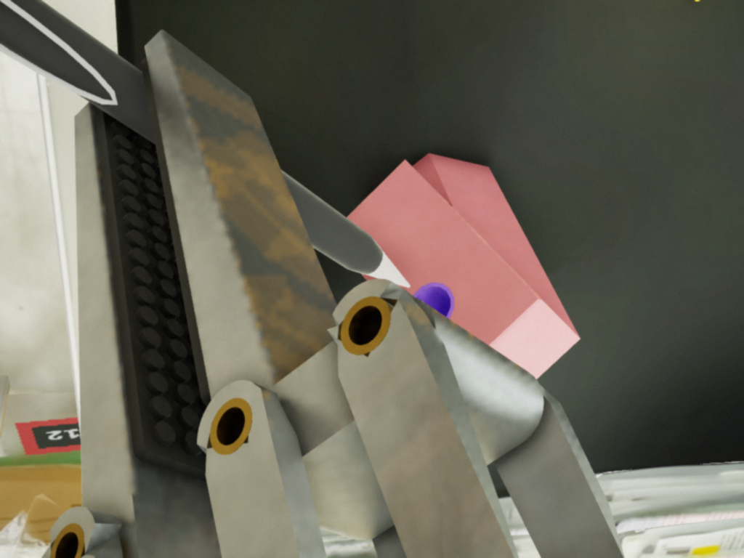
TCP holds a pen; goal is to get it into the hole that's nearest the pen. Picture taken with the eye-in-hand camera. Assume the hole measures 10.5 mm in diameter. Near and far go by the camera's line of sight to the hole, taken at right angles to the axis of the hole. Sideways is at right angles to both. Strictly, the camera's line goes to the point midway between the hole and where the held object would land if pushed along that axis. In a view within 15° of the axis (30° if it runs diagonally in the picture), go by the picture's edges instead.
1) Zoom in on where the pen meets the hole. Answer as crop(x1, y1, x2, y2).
crop(310, 180, 490, 360)
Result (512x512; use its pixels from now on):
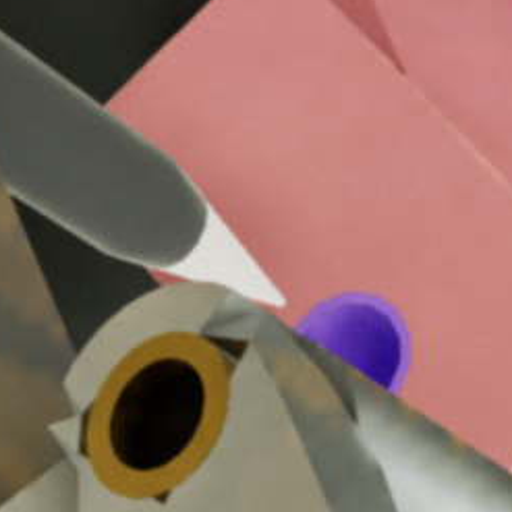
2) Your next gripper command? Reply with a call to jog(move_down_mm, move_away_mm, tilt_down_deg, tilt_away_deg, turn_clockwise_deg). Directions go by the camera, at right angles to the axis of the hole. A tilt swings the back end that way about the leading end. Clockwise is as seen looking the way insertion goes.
jog(0.5, 2.3, -2, -12, 0)
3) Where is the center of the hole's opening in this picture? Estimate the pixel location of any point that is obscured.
[346, 358]
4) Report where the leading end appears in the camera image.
[282, 303]
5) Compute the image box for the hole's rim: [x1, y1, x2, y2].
[294, 303, 399, 414]
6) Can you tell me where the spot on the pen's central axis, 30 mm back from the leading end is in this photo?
[48, 143]
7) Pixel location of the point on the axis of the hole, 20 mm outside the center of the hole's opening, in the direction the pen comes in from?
[246, 283]
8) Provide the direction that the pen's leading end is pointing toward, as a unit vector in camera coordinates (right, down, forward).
[0.61, 0.40, 0.69]
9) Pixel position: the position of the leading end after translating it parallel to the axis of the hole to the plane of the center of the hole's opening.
[368, 367]
